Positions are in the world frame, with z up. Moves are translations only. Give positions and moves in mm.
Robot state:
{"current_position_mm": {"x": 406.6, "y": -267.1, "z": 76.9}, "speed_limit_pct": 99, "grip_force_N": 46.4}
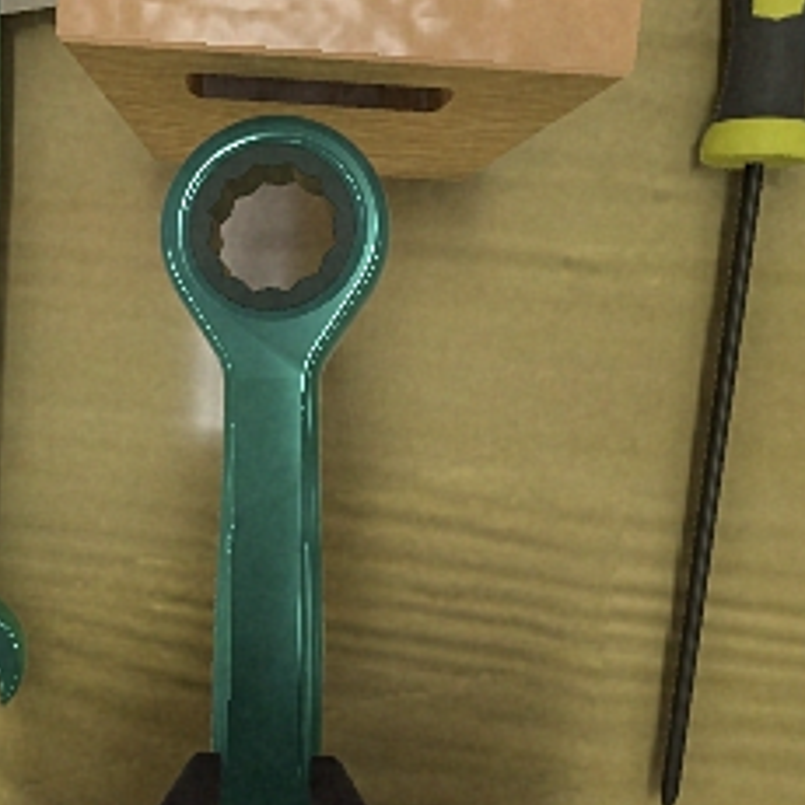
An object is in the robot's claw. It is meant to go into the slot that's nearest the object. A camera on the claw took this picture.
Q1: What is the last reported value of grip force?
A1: 46.4 N
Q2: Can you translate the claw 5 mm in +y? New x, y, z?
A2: {"x": 406.6, "y": -262.1, "z": 76.9}
